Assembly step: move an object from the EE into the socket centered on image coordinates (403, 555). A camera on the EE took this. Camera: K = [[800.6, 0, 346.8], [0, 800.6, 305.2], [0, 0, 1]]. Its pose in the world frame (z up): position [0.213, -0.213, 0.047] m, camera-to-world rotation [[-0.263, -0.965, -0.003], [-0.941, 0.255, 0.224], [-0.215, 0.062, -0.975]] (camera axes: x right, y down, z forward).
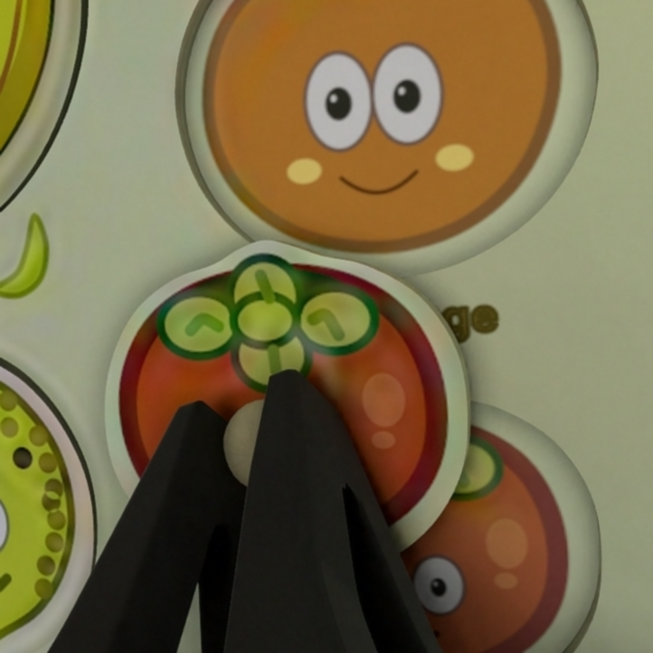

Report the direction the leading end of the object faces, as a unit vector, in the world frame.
[0.00, -0.04, -1.00]
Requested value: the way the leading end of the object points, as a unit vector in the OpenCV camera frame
[0.25, -0.07, 0.97]
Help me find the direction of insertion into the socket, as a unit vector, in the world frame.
[0.00, 0.00, -1.00]
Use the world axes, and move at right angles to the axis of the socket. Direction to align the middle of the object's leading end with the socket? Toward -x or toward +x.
-x
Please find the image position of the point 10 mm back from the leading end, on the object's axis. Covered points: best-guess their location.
(258, 423)
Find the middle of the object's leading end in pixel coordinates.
(283, 408)
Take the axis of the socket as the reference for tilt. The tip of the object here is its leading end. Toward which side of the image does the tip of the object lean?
Right
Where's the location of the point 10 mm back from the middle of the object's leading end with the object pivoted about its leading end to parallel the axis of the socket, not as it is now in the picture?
(260, 422)
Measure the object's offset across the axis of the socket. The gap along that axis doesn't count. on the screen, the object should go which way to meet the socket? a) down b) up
a
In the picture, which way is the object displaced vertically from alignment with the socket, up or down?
Up
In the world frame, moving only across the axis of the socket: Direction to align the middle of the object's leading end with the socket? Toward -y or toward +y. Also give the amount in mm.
10.9 mm -y
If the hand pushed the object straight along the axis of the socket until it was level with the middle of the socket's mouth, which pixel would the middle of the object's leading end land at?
(287, 405)
